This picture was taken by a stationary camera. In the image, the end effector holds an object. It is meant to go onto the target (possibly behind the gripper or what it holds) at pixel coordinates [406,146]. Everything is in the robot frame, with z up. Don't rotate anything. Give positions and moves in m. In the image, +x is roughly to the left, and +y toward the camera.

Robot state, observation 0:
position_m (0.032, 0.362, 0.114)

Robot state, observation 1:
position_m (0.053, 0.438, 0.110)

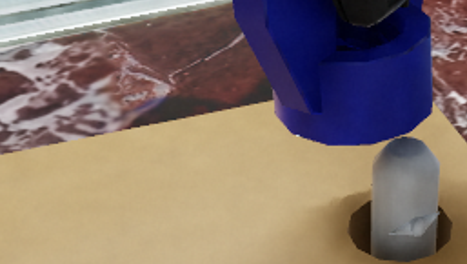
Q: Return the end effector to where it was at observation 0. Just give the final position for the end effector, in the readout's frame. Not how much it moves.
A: (0.032, 0.362, 0.114)
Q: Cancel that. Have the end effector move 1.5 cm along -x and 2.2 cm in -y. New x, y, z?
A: (0.038, 0.416, 0.110)
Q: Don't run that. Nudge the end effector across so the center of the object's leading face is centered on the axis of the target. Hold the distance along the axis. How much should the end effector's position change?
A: (-0.006, 0.007, 0.000)
